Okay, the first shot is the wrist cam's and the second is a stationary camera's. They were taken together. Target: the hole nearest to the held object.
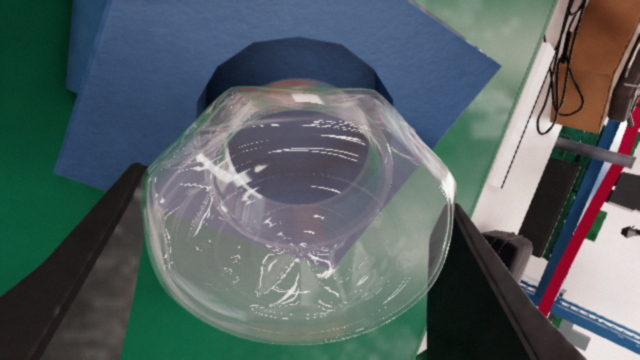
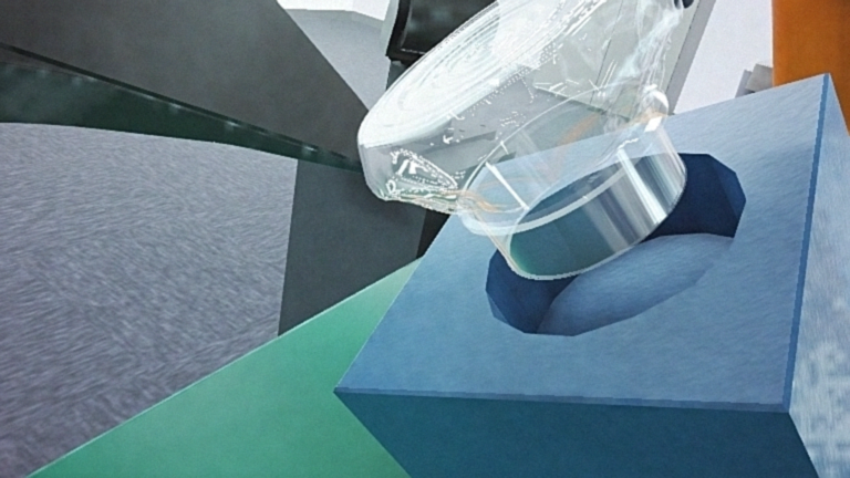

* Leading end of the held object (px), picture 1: (299, 149)
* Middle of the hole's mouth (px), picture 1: (296, 136)
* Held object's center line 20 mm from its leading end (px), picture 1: (300, 190)
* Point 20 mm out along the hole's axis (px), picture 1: (301, 175)
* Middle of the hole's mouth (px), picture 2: (602, 234)
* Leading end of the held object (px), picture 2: (589, 209)
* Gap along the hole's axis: 7.1 mm
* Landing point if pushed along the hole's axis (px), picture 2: (603, 234)
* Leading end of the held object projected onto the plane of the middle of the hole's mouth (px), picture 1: (297, 136)

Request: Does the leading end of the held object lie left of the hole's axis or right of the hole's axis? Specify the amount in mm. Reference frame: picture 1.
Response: 0.2 mm right

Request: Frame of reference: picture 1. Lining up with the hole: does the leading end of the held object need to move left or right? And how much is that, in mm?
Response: 0.2 mm left

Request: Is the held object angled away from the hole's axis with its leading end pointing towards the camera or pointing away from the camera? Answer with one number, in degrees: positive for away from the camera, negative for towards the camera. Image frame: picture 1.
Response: 1

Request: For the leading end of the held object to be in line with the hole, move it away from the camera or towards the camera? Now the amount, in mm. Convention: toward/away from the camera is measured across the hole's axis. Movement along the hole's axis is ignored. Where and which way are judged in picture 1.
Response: 0.0 mm

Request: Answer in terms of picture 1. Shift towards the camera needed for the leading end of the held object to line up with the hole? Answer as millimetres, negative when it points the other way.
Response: 0.0

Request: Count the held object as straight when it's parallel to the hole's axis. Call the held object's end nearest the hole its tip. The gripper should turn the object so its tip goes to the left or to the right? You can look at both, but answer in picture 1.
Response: So the tip goes to the left.
